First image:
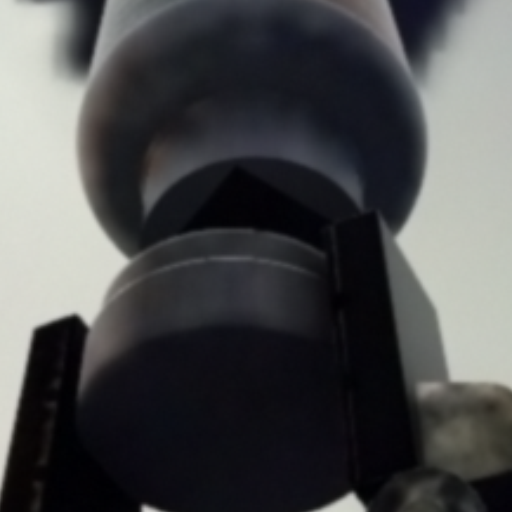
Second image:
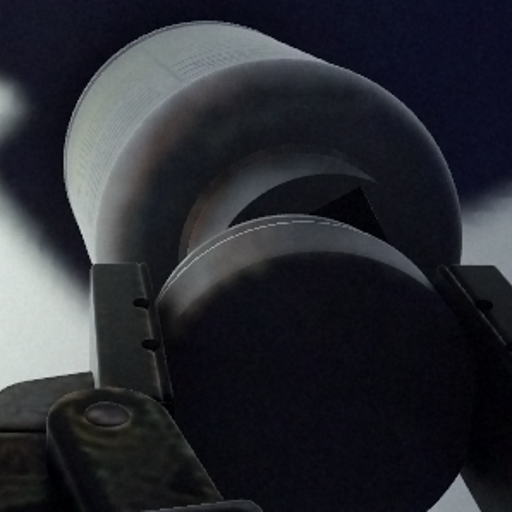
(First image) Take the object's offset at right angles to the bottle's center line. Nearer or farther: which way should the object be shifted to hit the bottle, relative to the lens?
Nearer
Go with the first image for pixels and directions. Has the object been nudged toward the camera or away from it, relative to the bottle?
Away from it
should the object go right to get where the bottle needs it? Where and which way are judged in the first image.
yes
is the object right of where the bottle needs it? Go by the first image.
no
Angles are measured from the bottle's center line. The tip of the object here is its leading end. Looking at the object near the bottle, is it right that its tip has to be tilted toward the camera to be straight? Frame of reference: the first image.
No
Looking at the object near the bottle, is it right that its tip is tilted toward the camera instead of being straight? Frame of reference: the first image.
Yes
